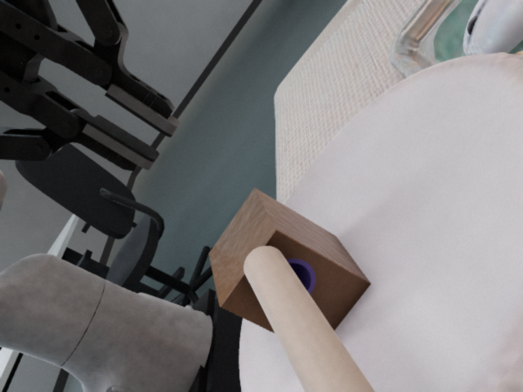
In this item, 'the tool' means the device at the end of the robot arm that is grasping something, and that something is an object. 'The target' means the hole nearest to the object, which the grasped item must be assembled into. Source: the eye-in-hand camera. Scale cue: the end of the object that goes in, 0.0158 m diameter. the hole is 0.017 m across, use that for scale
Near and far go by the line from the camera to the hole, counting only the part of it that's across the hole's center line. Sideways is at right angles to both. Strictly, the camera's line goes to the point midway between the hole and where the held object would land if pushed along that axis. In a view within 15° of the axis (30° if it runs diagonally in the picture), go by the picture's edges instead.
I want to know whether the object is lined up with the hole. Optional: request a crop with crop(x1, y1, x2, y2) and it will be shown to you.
crop(170, 150, 360, 340)
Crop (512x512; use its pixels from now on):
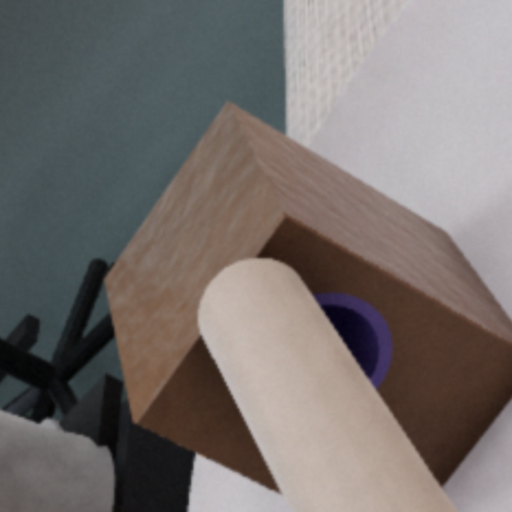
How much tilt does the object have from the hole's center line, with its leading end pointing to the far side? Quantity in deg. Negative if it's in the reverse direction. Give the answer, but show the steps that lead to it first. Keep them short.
Leading end at (248,302)
30 mm back along its center line: (319,423)
If it were straight, that would be at (294,419)
The difference has a component of 14.5 px to the far side
At about 6.92 px/mm, that's 14.5 / 6.92 = 2.1 mm
Its tail end leans asin(2.1 / 30) = 4° that way, so its leading end points to the near side
So: -4
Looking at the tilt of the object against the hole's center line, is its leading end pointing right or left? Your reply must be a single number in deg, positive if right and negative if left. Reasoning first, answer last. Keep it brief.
Leading end at (248,302)
30 mm back along its center line: (319,423)
If it were straight, that would be at (294,419)
The difference has a component of 21.2 px right
At about 8.28 px/mm, that's 21.2 / 8.28 = 2.6 mm
Its tail end leans asin(2.6 / 30) = 5° that way, so its leading end points left
So: -5
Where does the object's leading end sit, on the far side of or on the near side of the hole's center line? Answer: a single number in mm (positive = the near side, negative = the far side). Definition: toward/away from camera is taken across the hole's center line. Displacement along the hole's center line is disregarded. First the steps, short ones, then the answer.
Leading end at (248,302), hole at (322,357)
Gap along the axis ≈ 3.0 mm
Pushed straight in, it lands at (244,292)
Its miss has a component of 90.8 px to the near side
Scale that way ≈ 6.0 px/mm
Offset = 90.8 / 6.0 = 15.1 mm
So: 15.1
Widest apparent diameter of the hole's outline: 117 px
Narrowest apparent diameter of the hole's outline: 99 px
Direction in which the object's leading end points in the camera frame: [-0.29, -0.38, 0.88]
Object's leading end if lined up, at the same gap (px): (327,367)
